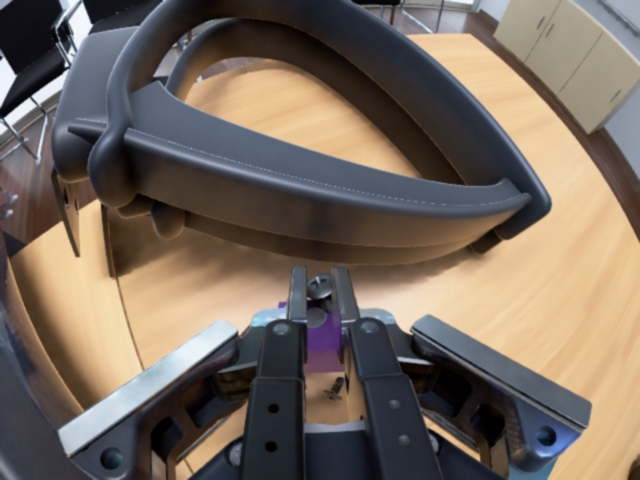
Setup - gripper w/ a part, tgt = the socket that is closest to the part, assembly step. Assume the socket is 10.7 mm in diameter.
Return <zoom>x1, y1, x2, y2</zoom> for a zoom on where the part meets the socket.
<zoom>280, 240, 380, 340</zoom>
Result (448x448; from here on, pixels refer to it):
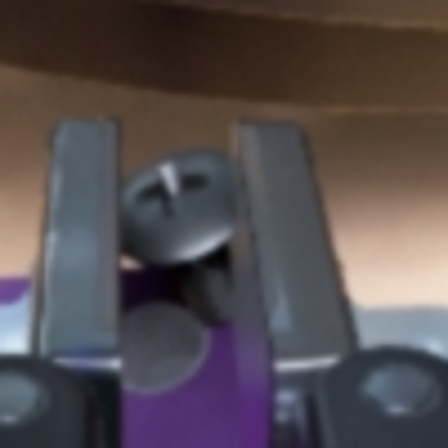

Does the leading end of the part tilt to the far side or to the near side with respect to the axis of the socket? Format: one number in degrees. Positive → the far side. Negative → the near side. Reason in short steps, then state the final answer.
If it were straight, the part would be seen about 36° from end-on
It's seen about 42° from end-on
Its rear end leans 42 - 36 = 6° to the far side, so its leading end points to the near side
Answer: -6

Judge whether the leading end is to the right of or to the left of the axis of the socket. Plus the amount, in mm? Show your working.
Leading end at (221, 308), socket at (154, 345)
Gap along the axis ≈ 2.1 mm
Pushed straight in, it lands at (225, 319)
Its miss has a component of 75.3 px right
Scale that way ≈ 9.49 px/mm
Offset = 75.3 / 9.49 = 7.9 mm
Answer: 7.9 mm right
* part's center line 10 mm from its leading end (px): (195, 245)
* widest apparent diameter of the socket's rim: 102 px
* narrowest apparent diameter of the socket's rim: 82 px
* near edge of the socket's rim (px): (170, 384)
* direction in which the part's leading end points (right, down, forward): [0.28, 0.78, 0.57]
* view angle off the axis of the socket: 35°
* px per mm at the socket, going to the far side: 7.7
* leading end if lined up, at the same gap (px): (149, 334)
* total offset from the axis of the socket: 7.9 mm
